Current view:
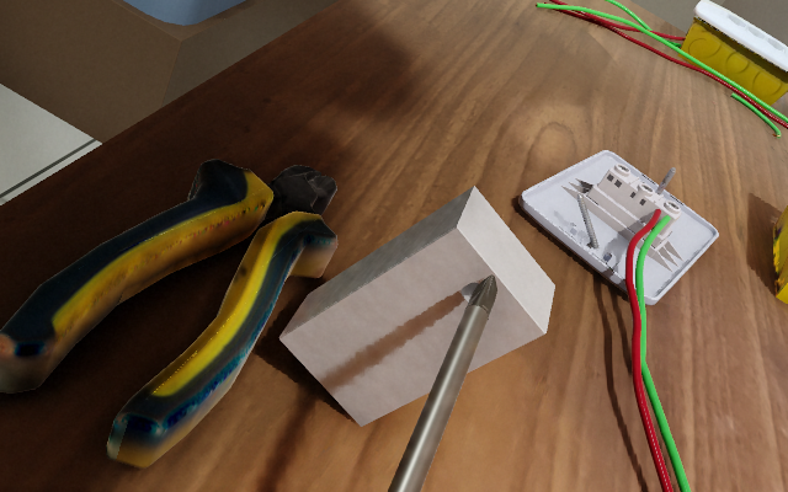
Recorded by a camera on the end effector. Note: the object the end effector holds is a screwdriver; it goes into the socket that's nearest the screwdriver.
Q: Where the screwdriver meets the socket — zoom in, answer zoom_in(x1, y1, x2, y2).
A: zoom_in(430, 210, 580, 360)
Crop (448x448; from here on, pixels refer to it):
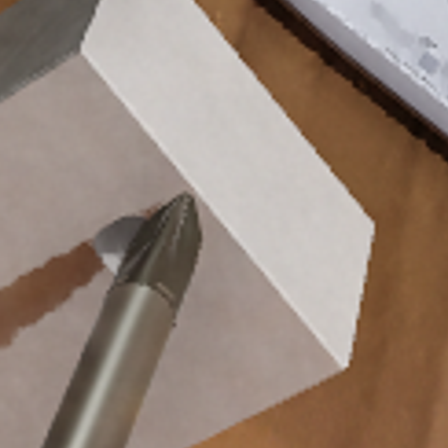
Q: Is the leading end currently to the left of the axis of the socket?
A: No
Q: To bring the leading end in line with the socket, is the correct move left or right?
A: Left
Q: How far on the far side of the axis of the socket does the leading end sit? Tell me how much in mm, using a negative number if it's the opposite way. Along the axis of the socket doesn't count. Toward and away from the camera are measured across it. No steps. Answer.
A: -7.6
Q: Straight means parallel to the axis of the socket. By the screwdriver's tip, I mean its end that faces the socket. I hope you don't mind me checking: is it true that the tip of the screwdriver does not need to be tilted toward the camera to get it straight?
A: Yes
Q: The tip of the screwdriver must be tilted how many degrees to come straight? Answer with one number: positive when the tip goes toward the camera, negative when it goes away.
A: -10°
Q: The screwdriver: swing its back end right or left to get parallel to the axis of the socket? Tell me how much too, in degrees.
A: Right, 3°
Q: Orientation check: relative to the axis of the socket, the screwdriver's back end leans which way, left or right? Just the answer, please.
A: Left
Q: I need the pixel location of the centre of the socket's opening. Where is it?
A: (132, 248)
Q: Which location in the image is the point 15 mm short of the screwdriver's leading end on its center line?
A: (139, 311)
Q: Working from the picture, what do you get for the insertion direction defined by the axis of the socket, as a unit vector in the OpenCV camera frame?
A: [0.27, -0.48, 0.84]
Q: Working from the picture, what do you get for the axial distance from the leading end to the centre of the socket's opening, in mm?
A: 1.0 mm
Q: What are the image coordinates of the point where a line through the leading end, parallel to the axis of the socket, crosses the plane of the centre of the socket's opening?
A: (189, 189)
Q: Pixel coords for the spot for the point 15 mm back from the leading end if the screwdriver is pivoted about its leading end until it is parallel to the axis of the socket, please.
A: (156, 292)
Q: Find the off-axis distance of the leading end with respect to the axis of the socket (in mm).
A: 8.2 mm
